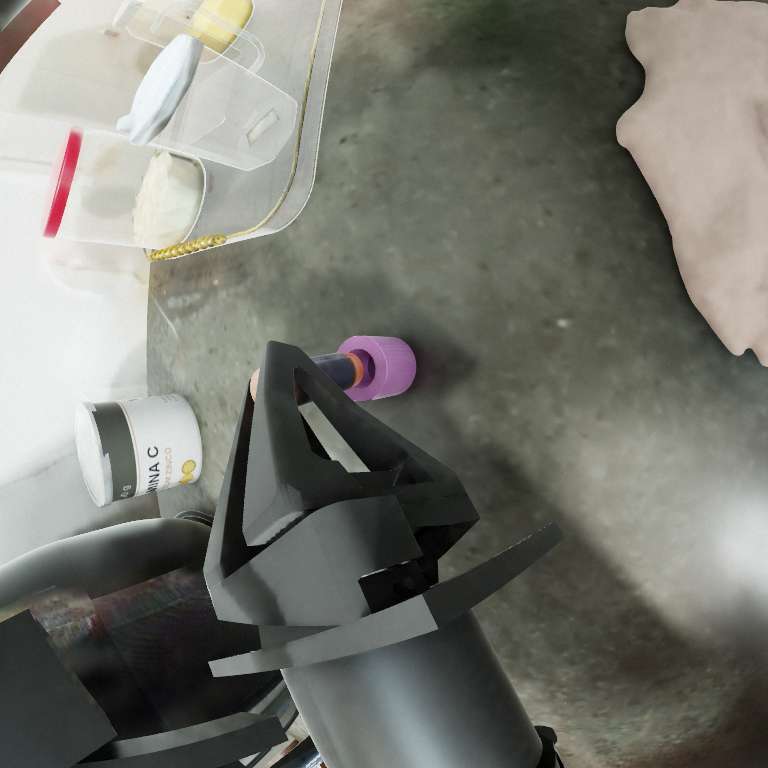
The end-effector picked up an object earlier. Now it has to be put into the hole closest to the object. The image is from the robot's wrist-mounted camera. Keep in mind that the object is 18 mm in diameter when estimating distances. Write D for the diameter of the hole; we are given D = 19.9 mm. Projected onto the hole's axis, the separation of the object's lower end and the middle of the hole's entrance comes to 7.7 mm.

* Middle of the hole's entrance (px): (358, 368)
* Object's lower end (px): (349, 369)
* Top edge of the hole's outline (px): (357, 348)
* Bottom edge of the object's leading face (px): (351, 386)
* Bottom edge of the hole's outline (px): (360, 388)
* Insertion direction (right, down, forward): [0.53, -0.08, 0.85]
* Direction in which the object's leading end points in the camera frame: [0.44, -0.16, 0.88]
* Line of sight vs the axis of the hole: 36°
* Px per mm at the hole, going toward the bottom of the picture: 2.0
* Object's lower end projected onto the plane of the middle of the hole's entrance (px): (358, 369)
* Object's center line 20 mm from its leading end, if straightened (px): (321, 372)

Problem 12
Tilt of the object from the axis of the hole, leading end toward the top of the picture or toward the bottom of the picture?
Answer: Up

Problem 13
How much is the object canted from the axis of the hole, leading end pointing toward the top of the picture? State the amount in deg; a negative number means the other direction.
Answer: 5

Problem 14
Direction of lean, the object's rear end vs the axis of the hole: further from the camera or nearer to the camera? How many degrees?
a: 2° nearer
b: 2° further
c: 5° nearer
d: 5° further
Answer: c

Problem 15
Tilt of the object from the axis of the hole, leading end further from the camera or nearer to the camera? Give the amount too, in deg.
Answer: 5° further
